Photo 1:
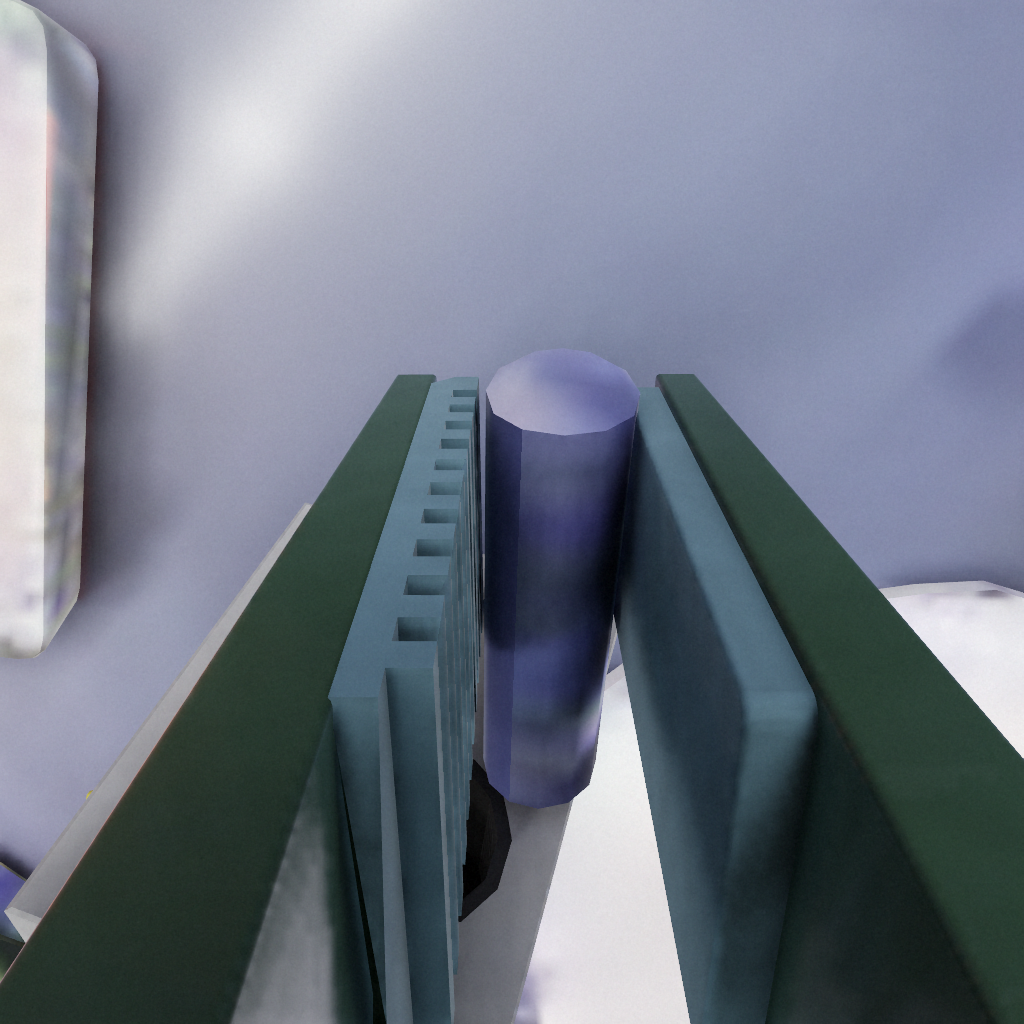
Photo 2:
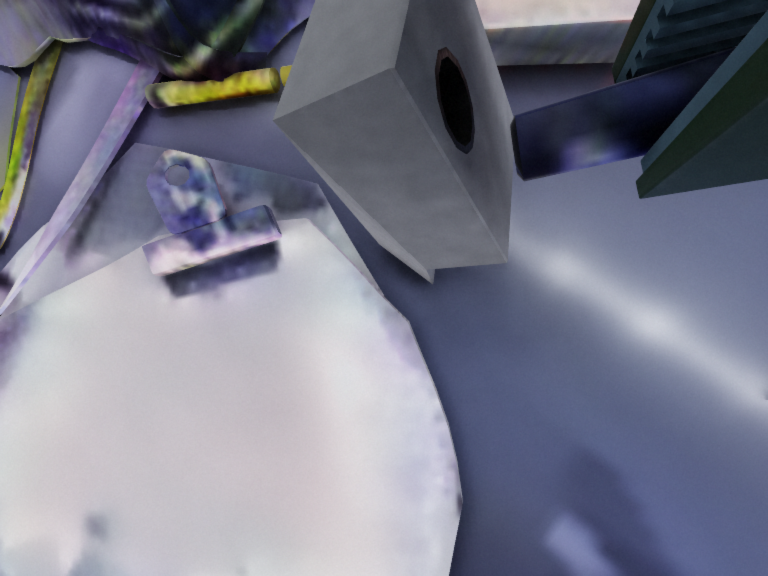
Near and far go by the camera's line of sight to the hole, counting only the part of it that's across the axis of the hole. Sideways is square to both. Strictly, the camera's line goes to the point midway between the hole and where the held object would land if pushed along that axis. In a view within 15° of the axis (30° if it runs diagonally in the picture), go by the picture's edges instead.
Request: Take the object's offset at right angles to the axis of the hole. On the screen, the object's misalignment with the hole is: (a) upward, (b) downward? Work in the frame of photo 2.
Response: (b) downward
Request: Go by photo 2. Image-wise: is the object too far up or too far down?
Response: Too far down
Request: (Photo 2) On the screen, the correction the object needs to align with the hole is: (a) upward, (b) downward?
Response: (a) upward
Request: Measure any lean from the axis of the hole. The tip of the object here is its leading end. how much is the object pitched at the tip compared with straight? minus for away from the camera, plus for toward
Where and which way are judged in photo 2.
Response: +10°
